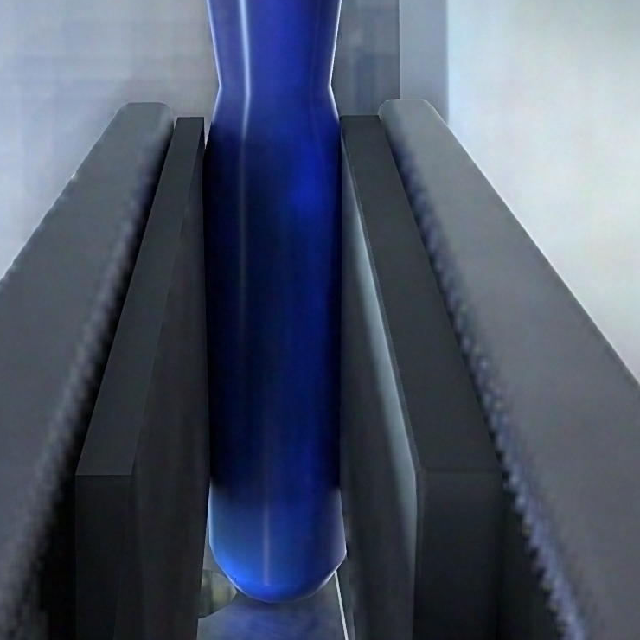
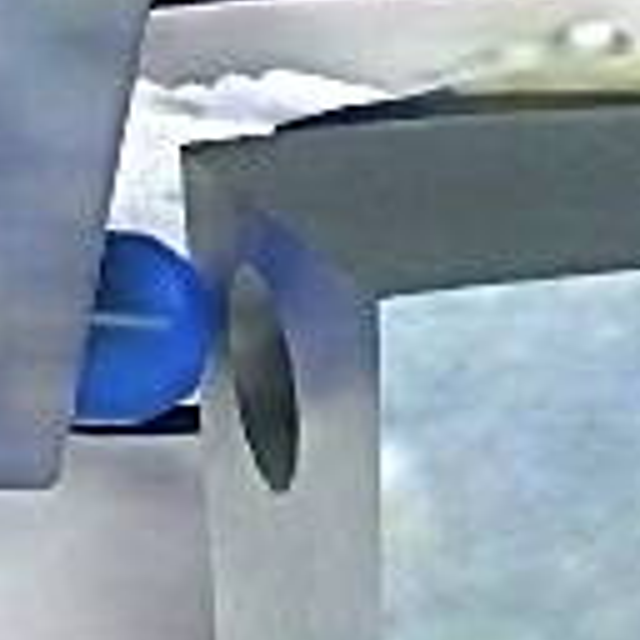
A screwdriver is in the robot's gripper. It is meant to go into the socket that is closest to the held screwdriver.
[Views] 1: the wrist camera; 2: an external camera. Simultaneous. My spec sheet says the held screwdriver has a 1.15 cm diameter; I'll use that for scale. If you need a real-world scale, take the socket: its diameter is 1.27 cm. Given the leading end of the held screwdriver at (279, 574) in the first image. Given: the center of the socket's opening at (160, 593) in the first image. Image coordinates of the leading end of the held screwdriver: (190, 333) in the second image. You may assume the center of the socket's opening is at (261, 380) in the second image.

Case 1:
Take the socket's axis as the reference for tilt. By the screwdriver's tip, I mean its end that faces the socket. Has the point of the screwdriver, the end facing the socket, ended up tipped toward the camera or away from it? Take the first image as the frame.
Away from it
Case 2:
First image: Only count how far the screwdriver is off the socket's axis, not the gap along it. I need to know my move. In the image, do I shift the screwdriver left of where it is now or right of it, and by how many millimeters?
Left of it, 10 mm
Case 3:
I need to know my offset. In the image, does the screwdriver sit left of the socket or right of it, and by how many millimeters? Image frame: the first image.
Right of it, 10 mm
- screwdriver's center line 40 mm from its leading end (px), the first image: (276, 99)
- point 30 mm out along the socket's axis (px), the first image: (151, 232)
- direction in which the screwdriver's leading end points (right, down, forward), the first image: [0.01, 0.95, 0.31]
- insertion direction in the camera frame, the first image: [0.02, 1.00, 0.08]
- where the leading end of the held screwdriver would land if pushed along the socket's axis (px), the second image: (212, 329)
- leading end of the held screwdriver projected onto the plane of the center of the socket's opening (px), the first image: (279, 589)
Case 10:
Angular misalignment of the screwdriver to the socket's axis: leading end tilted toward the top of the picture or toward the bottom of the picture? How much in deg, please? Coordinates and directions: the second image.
down, 13 deg
